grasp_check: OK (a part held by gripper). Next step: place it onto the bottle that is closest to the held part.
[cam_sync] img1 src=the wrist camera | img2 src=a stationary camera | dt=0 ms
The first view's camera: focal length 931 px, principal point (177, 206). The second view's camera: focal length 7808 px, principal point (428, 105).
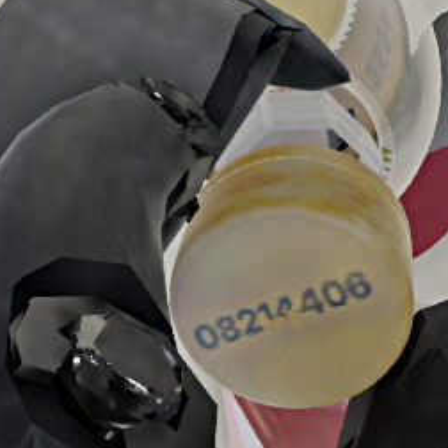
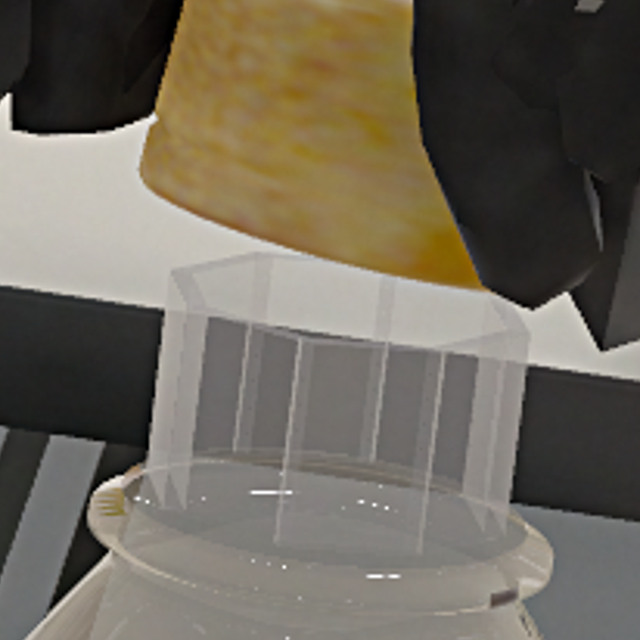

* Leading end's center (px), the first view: (296, 244)
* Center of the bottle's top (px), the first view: (300, 199)
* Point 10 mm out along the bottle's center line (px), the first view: (307, 229)
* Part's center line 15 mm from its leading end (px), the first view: (288, 305)
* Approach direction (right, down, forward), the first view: [0.04, -0.37, 0.93]
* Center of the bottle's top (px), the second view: (348, 299)
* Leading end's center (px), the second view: (354, 231)
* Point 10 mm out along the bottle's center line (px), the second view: (367, 149)
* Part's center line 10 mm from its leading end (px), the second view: (392, 83)
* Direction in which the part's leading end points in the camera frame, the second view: [-0.25, 0.96, 0.13]
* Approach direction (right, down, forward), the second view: [-0.13, 0.96, 0.23]
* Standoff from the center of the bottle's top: 3.2 mm
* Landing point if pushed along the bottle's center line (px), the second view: (348, 279)
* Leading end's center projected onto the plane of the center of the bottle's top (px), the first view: (294, 234)
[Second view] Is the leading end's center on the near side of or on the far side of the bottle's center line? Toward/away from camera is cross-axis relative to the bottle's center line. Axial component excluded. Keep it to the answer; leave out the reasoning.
Far side
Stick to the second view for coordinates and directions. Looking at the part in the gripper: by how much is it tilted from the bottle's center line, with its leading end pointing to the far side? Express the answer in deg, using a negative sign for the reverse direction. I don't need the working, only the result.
-6
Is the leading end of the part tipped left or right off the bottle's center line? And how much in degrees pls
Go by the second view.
Left, 7°
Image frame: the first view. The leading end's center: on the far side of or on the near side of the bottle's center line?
Far side
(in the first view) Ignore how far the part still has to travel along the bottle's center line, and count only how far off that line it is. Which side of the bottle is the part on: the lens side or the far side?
the far side
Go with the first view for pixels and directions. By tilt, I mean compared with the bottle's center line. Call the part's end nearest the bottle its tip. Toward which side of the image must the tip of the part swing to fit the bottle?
Left
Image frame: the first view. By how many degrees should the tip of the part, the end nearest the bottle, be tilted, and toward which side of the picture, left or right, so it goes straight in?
9° to the left
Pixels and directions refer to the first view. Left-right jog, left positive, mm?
-1.7 mm
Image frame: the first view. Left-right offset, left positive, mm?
1.7 mm
